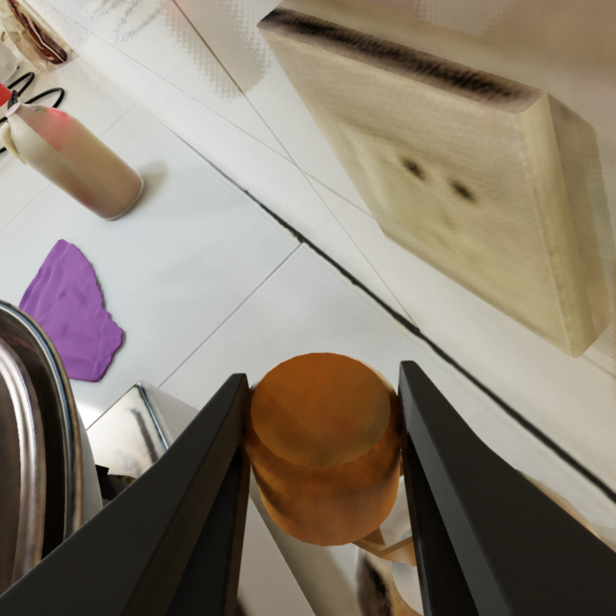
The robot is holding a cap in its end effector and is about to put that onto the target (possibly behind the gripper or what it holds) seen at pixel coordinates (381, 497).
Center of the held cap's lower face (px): (329, 475)
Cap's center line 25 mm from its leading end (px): (328, 414)
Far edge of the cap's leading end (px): (275, 440)
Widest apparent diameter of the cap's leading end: 140 px
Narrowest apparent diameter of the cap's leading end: 129 px
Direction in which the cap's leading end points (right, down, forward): [-0.04, 0.75, 0.67]
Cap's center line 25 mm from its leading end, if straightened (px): (272, 448)
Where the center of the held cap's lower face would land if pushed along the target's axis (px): (363, 491)
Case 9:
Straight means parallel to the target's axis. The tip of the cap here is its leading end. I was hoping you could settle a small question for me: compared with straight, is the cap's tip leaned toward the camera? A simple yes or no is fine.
No
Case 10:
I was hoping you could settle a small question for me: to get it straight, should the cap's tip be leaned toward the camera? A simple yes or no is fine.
Yes
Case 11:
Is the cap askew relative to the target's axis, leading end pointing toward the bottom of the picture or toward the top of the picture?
Down
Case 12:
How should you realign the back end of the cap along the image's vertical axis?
Tilt it down
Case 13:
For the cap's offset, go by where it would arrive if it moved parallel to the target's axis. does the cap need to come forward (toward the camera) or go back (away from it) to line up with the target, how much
forward, 5.6 mm
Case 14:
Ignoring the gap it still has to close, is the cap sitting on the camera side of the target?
No
